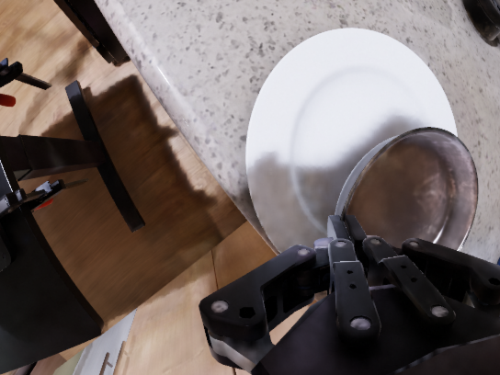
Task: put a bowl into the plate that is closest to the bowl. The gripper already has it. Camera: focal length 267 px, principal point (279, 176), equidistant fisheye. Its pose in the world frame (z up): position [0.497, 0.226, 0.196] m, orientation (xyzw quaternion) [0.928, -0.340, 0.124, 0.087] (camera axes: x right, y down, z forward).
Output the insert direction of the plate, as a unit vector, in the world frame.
[0.00, 0.00, -1.00]

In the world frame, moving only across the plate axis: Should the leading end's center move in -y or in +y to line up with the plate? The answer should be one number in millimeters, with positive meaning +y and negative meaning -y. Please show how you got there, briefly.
Move down in the image ≈ -39.2 mm, along [-0.75, -0.67, 0.00]
Move away from the camera ≈ -11.0 mm, along [0.67, -0.75, 0.00]
y: -39.2 × -0.67 + -11.0 × -0.75 = 34.5 mm
=> 34.5

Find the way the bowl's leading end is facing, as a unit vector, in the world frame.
[0.16, 0.07, -0.98]

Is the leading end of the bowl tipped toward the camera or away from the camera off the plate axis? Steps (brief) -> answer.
Leading end at (400, 210)
20 mm back along its center line: (416, 219)
If it were straight, that would be at (418, 215)
The difference has a component of 1.0 px toward the camera
At about 0.89 px/mm, that's 1.0 / 0.89 = 1.1 mm
Its rear end leans asin(1.1 / 20) = 3° that way, so its leading end points away from the camera
=> Away

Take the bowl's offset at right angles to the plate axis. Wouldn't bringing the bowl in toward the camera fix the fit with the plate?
Yes

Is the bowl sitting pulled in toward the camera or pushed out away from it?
Pushed out away from the camera, 11.0 mm.

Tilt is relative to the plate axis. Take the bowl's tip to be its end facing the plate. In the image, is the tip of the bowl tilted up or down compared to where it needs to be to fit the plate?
up

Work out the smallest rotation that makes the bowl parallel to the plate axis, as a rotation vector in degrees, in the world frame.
[-4, 9, 0]

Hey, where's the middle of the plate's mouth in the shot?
(381, 157)

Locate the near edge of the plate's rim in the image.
(254, 133)

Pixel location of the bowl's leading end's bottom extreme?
(379, 273)

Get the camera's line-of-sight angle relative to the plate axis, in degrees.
39

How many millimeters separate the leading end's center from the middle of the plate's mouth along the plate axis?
20.2 mm

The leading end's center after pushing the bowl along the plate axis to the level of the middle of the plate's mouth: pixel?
(384, 206)

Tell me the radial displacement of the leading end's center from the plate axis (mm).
40.7
